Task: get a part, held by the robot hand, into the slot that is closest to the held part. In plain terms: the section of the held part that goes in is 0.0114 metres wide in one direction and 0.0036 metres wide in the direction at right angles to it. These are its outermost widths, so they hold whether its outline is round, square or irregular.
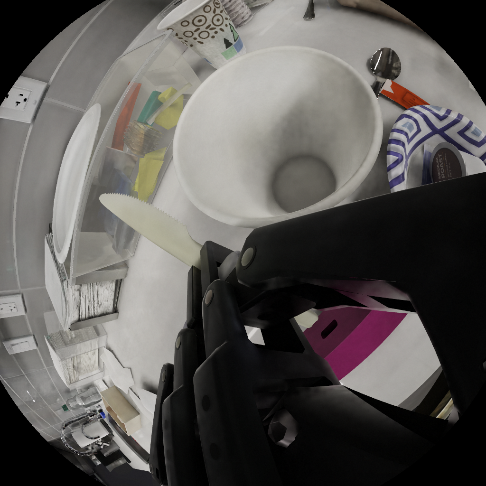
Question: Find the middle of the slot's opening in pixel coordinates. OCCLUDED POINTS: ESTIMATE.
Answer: (329, 329)
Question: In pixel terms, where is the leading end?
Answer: (314, 322)
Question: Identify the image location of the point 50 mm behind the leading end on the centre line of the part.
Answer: (242, 283)
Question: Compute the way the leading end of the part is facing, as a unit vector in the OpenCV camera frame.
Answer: [0.85, 0.52, 0.09]
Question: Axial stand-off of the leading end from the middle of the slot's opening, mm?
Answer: 17 mm
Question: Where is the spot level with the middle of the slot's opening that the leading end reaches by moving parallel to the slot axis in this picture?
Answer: (332, 331)
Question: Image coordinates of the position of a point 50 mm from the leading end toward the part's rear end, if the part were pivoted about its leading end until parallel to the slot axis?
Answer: (242, 284)
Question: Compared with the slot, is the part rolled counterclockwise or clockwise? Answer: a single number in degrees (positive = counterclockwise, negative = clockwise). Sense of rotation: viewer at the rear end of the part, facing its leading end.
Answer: -1
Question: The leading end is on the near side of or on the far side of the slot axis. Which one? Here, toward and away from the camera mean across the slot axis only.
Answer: Near side
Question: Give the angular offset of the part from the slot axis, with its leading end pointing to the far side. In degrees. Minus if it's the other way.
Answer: -1
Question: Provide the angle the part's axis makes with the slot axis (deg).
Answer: 1°
